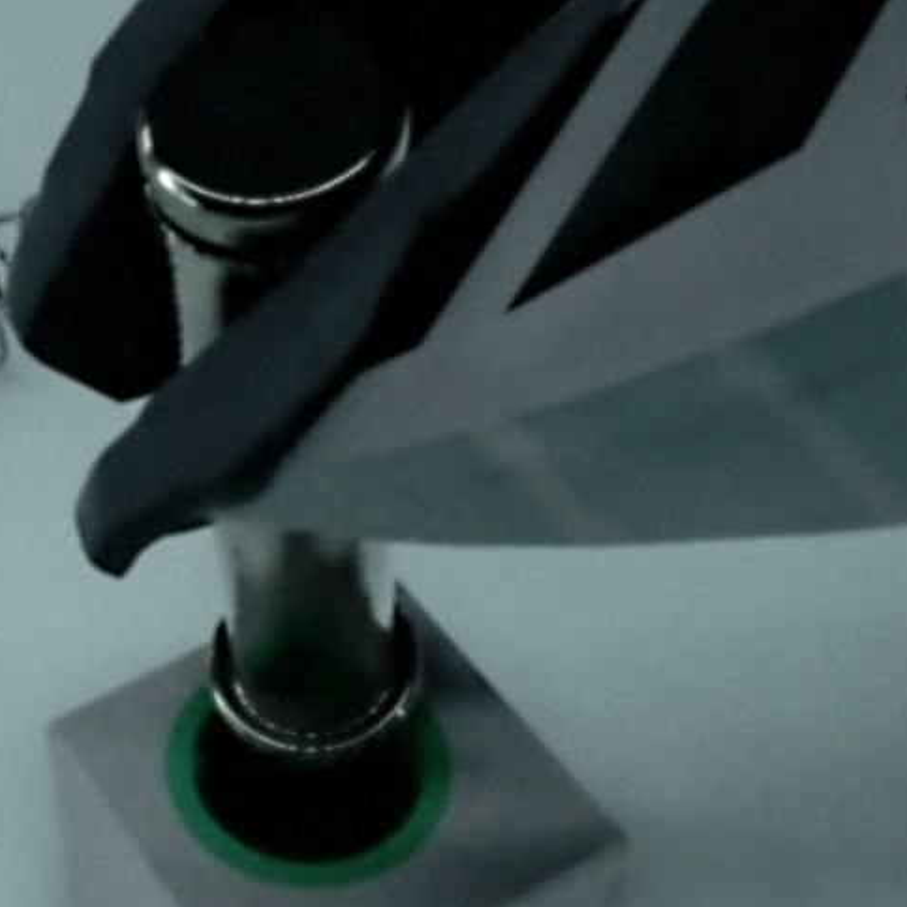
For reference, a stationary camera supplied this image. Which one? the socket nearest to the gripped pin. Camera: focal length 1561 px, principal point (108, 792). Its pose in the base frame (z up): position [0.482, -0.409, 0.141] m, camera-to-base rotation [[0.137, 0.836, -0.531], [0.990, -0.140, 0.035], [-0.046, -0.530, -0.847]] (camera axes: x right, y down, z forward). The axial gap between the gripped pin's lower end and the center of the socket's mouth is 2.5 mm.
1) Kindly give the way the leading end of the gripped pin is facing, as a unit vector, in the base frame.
[-0.17, 0.13, -0.98]
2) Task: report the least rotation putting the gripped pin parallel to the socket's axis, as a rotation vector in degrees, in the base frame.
[-8, -10, 0]
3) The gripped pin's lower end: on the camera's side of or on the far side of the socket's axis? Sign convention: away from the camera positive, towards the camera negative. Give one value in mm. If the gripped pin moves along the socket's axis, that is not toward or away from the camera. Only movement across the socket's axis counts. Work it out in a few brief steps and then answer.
Leading end at (313, 675), socket at (307, 762)
Gap along the axis ≈ 2.5 mm
Pushed straight in, it lands at (311, 694)
Its miss has a component of 68.9 px away from the camera
Scale that way ≈ 10.57 px/mm
Offset = 68.9 / 10.57 = 6.5 mm
Answer: 6.5
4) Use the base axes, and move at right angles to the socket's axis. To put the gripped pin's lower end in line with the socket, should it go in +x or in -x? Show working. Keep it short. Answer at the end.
Move right ≈ 0.3 mm, along [0.29, 0.96, 0.00]
Move away from the camera ≈ -6.5 mm, along [-0.96, 0.29, 0.00]
x: 0.3 × 0.29 + -6.5 × -0.96 = 6.3 mm
Answer: +x
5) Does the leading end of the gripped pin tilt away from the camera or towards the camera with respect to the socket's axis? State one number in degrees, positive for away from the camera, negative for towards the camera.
12
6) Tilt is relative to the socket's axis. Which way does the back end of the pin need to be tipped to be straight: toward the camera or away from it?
The back end needs to be tipped away from the camera.
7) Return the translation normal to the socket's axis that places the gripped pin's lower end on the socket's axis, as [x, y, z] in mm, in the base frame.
[6.3, -1.7, 0.0]
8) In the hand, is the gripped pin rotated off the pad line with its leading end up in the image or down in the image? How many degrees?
1° up
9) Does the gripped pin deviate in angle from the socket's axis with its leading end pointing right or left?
Right
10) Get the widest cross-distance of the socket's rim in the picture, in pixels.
232
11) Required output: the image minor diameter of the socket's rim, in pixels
192
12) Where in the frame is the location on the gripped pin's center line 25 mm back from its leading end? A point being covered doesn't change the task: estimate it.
(301, 507)
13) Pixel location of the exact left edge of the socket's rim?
(192, 750)
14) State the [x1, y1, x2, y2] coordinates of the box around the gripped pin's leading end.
[209, 582, 420, 772]
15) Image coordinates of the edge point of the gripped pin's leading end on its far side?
(322, 581)
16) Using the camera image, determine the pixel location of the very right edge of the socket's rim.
(423, 775)
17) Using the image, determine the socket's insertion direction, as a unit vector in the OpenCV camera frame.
[0.05, 0.53, 0.85]
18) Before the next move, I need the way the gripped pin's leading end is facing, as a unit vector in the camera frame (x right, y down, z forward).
[0.15, 0.35, 0.92]
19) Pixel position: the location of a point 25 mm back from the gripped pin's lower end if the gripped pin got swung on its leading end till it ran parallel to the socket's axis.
(339, 443)
